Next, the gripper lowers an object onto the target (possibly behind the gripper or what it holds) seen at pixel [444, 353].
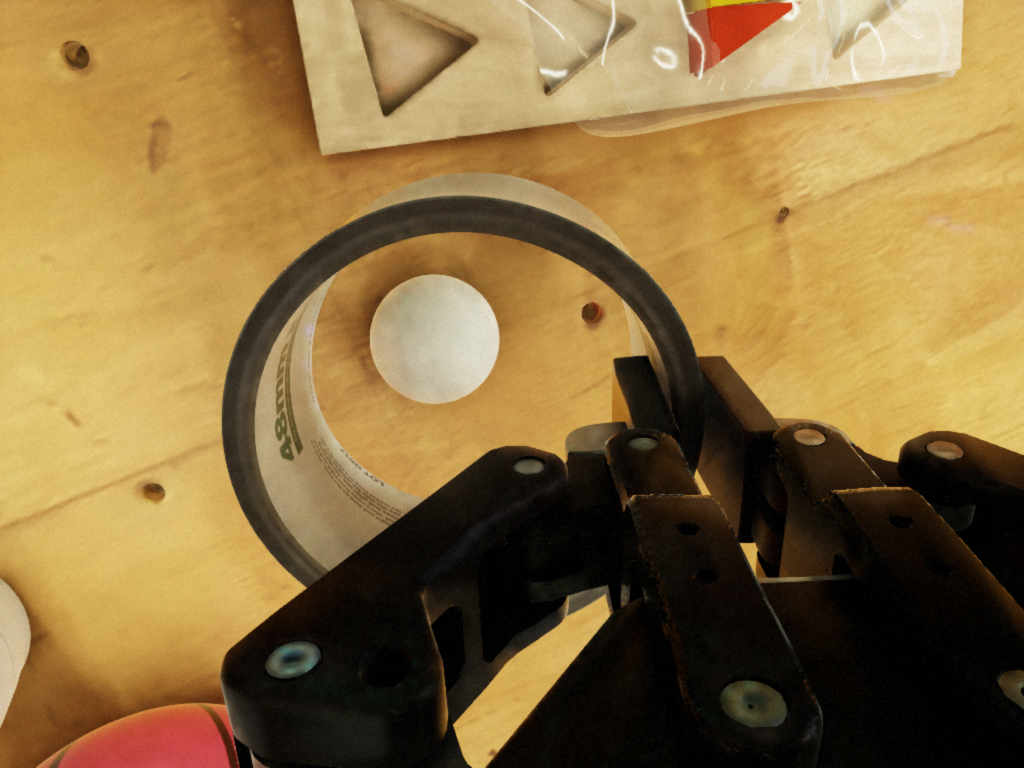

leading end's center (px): (468, 359)
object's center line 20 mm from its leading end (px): (464, 386)
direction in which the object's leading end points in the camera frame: [-0.01, -0.32, 0.95]
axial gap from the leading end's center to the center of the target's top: 35.3 mm
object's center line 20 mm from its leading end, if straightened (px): (484, 380)
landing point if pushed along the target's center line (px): (447, 330)
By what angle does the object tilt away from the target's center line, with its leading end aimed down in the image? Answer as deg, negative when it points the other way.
-3
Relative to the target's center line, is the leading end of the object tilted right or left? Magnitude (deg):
13° right
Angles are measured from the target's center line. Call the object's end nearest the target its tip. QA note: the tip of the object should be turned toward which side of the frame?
Left
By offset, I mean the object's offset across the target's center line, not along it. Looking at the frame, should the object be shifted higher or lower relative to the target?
Lower
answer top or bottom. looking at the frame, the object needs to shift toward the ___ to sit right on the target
bottom
